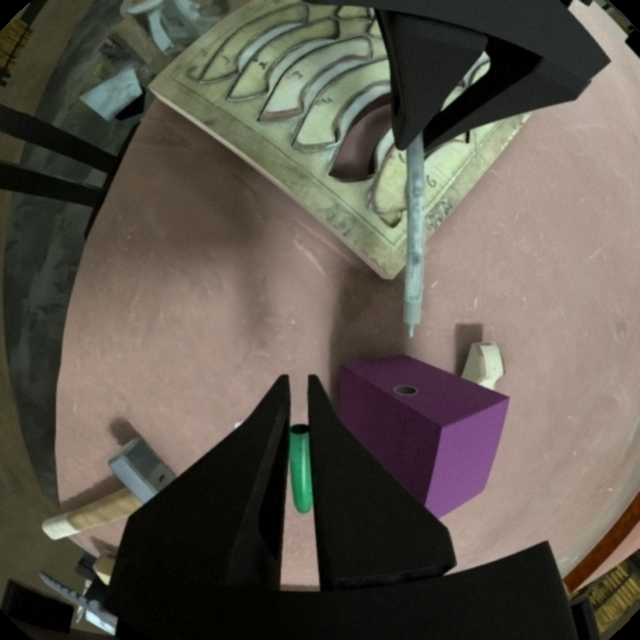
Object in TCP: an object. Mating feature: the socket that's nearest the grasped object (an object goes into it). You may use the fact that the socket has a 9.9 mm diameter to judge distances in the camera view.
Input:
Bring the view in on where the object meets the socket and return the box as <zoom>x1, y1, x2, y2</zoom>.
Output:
<zoom>340, 260, 510, 430</zoom>
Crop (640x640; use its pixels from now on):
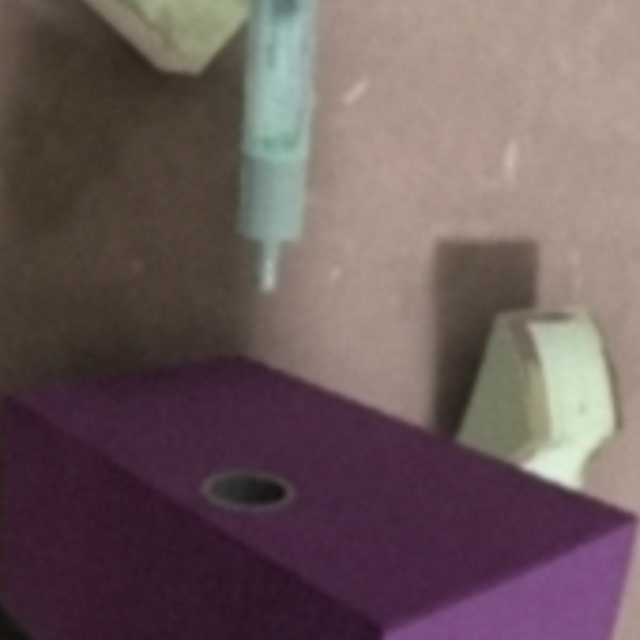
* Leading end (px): (265, 291)
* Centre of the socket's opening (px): (248, 490)
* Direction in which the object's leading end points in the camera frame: [0.01, 0.96, 0.28]
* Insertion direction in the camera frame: [0.01, 0.98, 0.17]
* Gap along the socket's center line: 25 mm
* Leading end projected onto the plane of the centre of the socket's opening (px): (249, 490)
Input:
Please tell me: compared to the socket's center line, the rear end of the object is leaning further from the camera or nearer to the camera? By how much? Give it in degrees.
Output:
Nearer, 5.9°
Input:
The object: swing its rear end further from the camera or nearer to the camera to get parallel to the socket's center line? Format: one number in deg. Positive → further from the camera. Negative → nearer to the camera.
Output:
5.9
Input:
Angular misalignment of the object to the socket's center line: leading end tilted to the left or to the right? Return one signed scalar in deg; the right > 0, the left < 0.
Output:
-1.7
